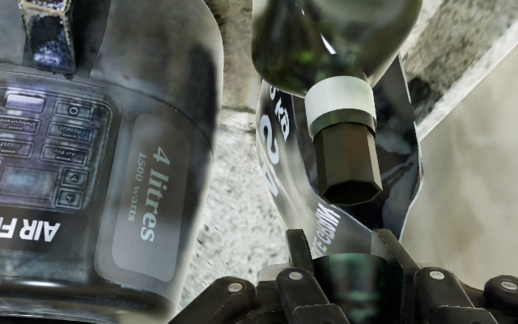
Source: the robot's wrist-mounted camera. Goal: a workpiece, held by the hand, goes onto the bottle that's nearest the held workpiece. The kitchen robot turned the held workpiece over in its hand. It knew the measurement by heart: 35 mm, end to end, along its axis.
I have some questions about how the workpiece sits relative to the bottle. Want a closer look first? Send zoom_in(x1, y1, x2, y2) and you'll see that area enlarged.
zoom_in(250, 104, 470, 324)
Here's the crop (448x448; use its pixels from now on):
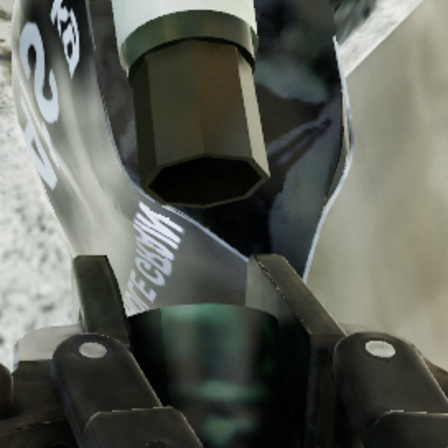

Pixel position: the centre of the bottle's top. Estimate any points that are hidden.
(204, 182)

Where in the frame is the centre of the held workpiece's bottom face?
(192, 329)

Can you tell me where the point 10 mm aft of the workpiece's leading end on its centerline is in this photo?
(199, 385)

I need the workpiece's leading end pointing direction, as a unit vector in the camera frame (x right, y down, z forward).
[0.00, -0.86, 0.52]

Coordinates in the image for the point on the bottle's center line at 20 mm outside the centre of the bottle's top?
(215, 277)

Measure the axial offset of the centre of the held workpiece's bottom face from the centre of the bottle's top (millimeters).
29.2

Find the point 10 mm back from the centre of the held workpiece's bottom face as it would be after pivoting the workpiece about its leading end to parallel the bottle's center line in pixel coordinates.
(198, 385)

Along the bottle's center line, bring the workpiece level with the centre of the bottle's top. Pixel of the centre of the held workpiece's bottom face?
(177, 187)
